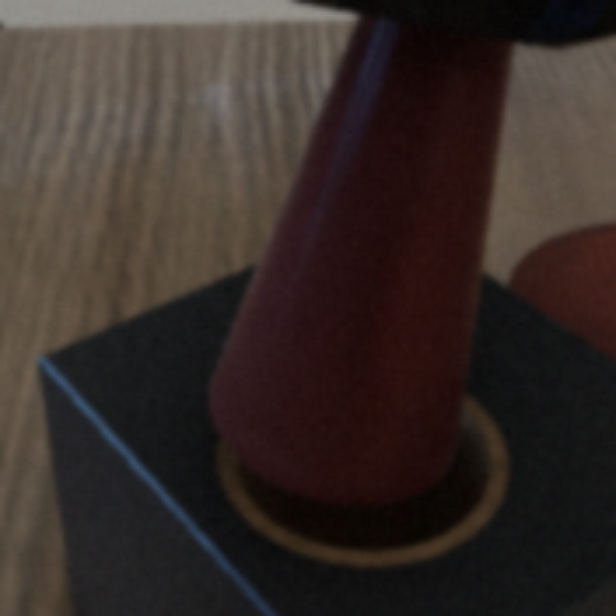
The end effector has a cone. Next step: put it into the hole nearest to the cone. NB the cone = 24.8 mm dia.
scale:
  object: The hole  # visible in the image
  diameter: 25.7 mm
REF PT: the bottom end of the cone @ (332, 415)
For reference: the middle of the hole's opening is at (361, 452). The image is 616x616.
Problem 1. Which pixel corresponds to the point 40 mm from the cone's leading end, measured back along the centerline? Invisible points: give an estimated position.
(430, 51)
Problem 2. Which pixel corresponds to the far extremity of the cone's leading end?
(335, 339)
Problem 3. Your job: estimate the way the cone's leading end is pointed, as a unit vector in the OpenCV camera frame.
[-0.16, 0.83, 0.53]
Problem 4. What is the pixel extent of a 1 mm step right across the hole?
10.0
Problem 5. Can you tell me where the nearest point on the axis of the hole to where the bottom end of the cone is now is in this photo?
(363, 416)
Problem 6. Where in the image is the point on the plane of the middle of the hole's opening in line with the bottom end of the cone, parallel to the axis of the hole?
(331, 452)
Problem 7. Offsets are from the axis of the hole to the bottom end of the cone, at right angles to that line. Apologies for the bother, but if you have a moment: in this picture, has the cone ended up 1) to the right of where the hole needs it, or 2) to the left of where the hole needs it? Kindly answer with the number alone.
2
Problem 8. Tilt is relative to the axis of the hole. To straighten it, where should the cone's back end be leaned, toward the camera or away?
It should be leaned toward the camera.
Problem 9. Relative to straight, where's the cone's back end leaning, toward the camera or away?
It's leaning away from the camera.
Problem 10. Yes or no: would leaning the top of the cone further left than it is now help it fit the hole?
yes
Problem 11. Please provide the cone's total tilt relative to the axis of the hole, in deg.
10.8 degrees
